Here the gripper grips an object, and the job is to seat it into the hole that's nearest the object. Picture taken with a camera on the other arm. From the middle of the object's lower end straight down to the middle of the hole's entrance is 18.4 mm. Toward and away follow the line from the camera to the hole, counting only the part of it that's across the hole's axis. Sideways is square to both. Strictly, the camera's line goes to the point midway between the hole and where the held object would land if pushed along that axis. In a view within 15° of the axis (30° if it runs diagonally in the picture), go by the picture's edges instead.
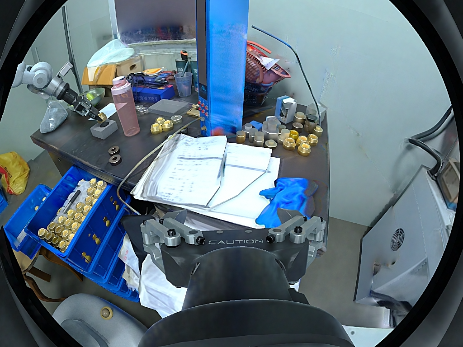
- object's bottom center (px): (102, 120)
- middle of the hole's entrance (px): (104, 124)
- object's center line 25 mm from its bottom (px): (99, 115)
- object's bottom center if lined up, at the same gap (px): (103, 120)
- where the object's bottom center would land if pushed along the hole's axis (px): (104, 124)

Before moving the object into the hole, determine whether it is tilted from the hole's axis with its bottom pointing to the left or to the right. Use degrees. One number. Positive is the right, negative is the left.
+9.0

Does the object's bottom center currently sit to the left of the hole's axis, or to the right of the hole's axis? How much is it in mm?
Can't tell exactly from this view: probably between 8.0 mm left and 9.0 mm right. I'd look again from closer, or from another side.
